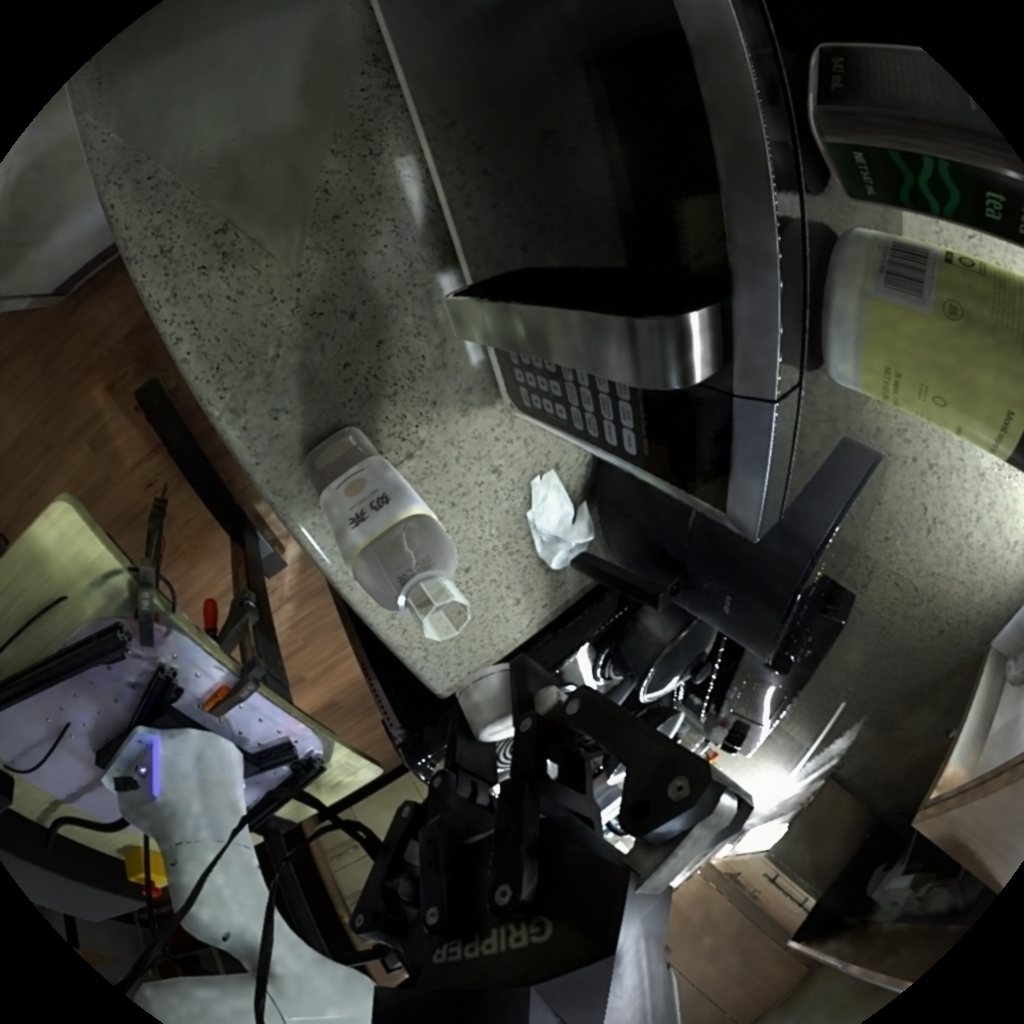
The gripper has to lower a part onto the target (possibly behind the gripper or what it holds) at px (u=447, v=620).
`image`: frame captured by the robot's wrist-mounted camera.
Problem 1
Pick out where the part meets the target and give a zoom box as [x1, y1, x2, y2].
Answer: [370, 580, 560, 770]
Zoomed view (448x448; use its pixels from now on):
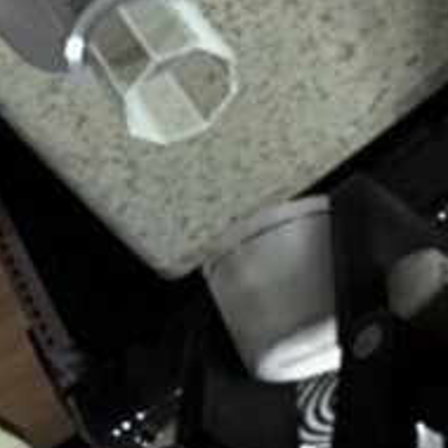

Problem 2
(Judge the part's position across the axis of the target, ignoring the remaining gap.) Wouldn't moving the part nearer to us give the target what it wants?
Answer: Yes

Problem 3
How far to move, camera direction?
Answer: 6 mm toward the camera.

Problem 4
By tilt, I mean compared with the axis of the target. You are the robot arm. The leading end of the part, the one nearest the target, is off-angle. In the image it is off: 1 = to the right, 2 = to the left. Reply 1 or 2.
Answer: 1

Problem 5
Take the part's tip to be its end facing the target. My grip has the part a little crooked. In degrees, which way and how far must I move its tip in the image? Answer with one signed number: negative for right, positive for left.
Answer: 11°

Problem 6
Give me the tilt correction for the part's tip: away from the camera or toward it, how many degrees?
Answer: Away from the camera, 6°

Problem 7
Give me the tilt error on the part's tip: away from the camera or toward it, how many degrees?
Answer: Toward the camera, 6°

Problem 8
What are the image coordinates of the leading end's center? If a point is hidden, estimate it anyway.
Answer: (282,240)

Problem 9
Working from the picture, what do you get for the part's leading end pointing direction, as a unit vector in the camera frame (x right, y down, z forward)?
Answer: [-0.40, -0.60, 0.69]

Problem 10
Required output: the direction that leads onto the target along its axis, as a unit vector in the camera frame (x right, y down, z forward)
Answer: [-0.54, -0.44, 0.72]

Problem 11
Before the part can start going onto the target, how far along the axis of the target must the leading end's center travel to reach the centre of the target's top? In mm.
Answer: 37 mm

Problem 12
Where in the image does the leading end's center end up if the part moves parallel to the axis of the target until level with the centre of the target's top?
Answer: (189,115)
